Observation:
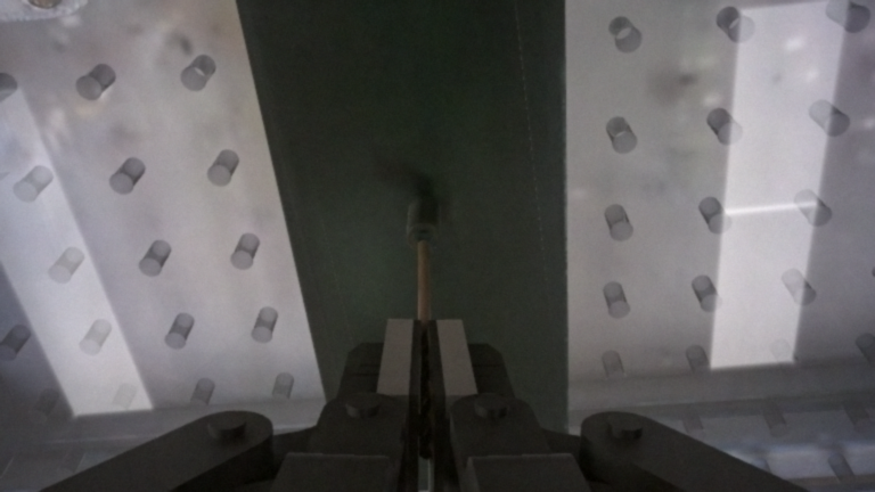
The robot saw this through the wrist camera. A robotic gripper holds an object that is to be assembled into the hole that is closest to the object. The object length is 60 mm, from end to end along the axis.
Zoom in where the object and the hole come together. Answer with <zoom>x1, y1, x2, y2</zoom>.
<zoom>340, 180, 480, 320</zoom>
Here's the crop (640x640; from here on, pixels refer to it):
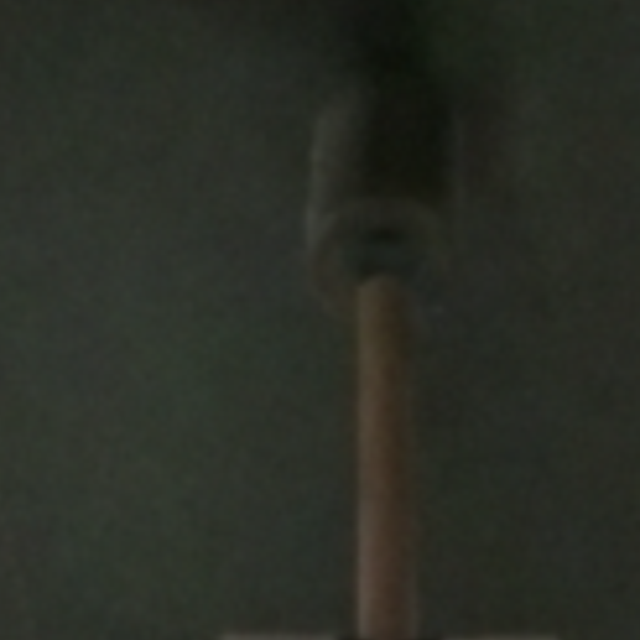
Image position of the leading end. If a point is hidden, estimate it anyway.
[384, 291]
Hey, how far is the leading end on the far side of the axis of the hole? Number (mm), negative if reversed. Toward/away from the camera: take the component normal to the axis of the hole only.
0
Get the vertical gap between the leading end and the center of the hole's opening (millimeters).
3
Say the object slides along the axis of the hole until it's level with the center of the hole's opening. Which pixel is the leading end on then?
[385, 265]
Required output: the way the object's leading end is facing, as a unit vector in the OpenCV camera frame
[-0.02, -0.60, 0.80]
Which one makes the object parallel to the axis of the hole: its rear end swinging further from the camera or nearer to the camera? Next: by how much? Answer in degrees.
6 degrees nearer
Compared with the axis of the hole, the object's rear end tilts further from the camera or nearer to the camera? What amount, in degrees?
6 degrees further
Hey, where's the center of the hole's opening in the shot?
[383, 268]
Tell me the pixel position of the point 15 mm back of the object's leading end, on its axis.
[385, 484]
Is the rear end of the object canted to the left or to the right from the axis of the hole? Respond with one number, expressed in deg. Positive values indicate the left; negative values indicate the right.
-2
